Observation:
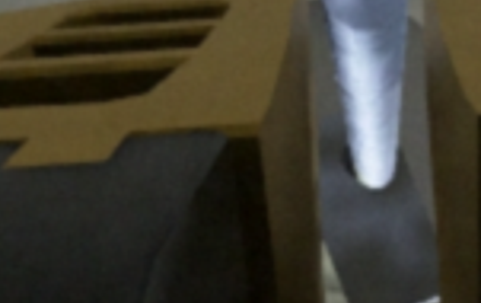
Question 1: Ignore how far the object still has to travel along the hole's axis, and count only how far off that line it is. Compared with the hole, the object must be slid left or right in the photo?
Left
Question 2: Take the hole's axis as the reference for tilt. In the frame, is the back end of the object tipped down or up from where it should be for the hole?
up
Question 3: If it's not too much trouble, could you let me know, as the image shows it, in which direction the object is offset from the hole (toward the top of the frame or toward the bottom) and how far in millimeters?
Toward the bottom of the frame, 2.5 mm
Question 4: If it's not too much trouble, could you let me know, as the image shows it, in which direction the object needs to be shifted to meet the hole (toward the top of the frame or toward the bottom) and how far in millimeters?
Toward the top of the frame, 2.5 mm
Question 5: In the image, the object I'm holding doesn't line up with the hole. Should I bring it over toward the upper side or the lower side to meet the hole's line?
upper
